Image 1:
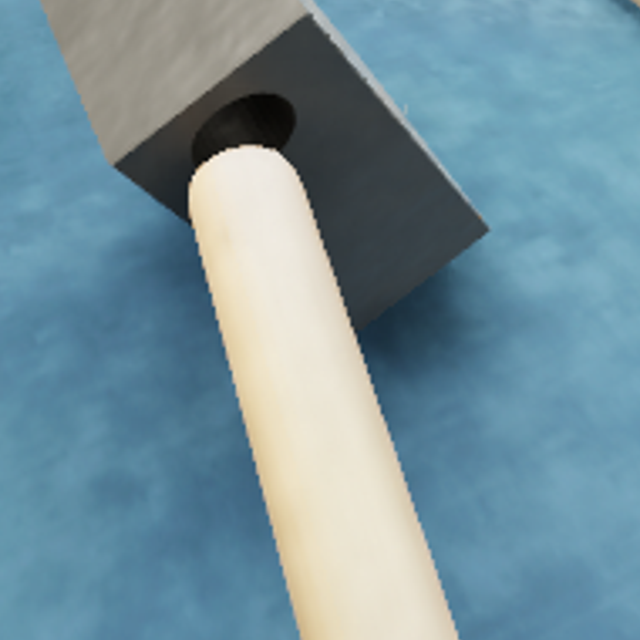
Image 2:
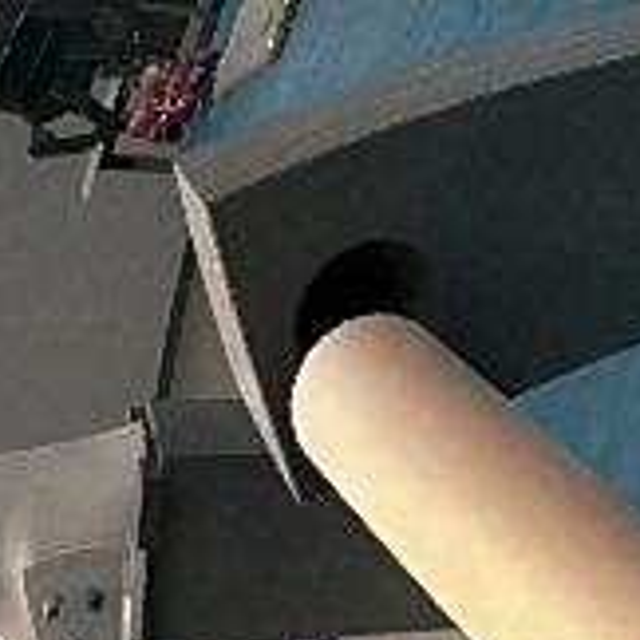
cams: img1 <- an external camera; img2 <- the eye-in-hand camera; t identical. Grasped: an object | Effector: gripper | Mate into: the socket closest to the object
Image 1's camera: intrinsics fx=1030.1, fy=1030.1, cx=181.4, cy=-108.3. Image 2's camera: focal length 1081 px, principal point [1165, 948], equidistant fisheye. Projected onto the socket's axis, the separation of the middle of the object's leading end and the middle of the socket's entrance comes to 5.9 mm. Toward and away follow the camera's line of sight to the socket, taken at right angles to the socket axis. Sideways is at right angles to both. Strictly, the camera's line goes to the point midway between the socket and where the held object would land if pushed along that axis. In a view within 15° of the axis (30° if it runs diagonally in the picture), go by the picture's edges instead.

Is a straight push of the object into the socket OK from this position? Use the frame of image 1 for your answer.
No. Swing the object's tail end 12° right and 10° to the near side, pivoting on its leading end. Move the object 3 mm right and 4 mm to the far side. Then push it straight in.
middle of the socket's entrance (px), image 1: [244, 136]
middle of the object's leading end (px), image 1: [234, 162]
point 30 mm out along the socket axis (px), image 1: [348, 317]
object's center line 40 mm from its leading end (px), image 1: [329, 500]
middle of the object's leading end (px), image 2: [347, 372]
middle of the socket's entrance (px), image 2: [370, 320]
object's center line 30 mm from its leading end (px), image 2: [503, 533]
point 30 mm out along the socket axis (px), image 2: [461, 407]
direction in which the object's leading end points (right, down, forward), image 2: [-0.75, -0.66, 0.01]
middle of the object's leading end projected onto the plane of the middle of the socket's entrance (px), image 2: [334, 357]
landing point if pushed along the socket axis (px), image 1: [217, 131]
